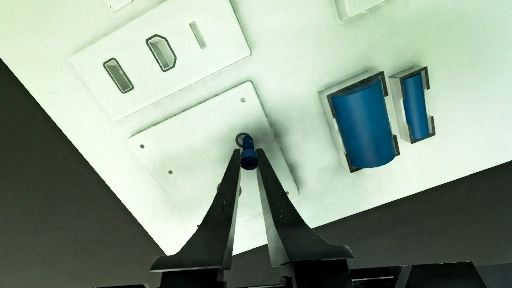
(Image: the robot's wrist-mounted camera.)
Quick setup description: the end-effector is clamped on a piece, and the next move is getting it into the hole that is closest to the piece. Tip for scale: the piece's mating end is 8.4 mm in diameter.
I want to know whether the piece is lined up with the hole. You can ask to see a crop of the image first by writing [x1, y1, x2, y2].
[210, 110, 310, 210]
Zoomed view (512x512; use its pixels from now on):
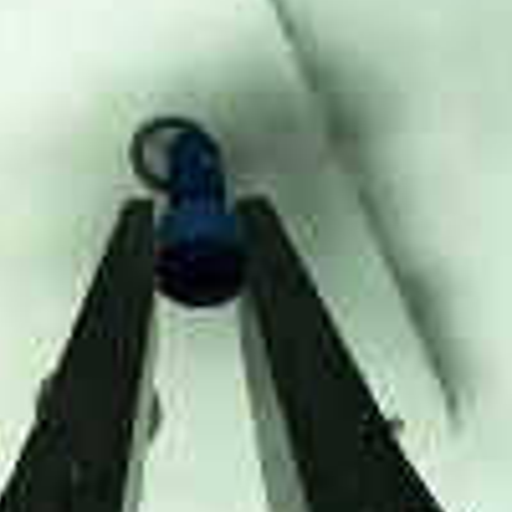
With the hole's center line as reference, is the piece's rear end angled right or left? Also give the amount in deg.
Right, 5.5 deg
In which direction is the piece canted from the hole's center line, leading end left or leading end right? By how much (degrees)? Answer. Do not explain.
Left, 5.5 deg
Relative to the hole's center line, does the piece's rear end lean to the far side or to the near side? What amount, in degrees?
Far side, 12.9 deg
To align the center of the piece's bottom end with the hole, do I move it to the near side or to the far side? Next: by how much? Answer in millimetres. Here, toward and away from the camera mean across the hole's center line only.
Far side, 1.7 mm
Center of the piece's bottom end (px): (192, 152)
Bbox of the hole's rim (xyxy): [143, 128, 199, 181]
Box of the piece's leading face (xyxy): [165, 129, 219, 174]
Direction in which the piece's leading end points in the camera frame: [-0.07, -0.56, 0.82]
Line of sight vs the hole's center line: 20.0 deg
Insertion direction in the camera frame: [-0.01, -0.36, 0.93]
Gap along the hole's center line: 2.0 mm
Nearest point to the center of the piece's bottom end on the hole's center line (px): (170, 159)
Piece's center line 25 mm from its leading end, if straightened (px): (186, 216)
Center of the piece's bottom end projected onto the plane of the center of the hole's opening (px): (193, 147)
